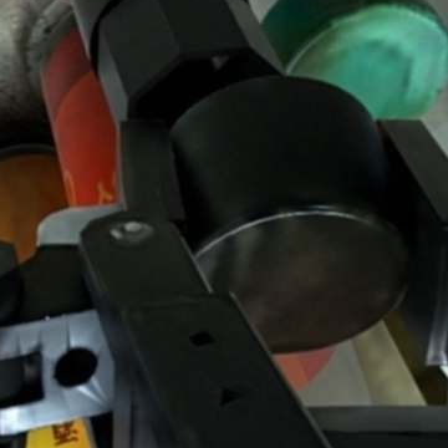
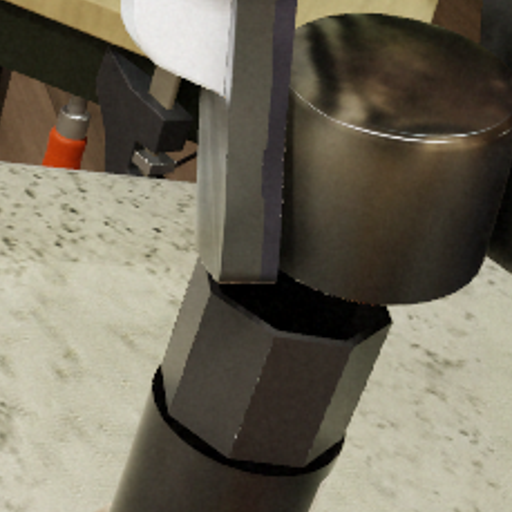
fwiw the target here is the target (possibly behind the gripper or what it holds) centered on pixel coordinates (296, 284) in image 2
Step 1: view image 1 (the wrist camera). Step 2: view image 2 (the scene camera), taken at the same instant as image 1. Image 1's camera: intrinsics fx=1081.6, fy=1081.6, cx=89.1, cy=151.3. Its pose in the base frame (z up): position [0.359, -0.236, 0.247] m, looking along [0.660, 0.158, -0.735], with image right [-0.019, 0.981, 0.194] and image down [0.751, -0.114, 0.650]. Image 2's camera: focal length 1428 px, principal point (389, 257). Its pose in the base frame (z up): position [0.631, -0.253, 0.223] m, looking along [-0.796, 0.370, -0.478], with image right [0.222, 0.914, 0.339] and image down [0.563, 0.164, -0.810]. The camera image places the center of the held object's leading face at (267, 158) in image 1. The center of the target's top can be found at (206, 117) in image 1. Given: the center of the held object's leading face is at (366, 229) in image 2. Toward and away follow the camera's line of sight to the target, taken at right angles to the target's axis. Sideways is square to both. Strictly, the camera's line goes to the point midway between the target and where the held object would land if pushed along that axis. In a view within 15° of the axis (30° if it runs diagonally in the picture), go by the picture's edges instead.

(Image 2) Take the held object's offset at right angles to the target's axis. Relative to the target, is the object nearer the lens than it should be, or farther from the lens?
Farther
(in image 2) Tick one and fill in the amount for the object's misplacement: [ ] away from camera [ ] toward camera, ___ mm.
Away from camera, 2.3 mm
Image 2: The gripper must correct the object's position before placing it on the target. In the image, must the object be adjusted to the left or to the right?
To the left
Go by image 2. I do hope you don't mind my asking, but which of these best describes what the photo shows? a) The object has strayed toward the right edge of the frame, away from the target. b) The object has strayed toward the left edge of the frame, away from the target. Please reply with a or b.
a
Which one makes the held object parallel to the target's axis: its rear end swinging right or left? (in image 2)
right
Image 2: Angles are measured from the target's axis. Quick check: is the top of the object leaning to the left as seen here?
Yes.
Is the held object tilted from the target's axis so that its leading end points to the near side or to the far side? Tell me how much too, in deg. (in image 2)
6° to the far side
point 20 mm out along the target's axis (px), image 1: (243, 202)
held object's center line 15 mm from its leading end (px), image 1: (282, 231)
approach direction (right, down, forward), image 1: [-0.19, -0.65, 0.73]
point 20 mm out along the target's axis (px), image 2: (342, 165)
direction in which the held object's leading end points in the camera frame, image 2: [-0.19, 0.80, 0.57]
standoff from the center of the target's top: 11.0 mm
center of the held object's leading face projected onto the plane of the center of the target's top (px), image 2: (341, 292)
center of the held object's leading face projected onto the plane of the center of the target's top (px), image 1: (246, 114)
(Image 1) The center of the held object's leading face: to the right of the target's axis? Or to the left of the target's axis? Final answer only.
right
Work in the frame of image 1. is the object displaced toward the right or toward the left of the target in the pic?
toward the right
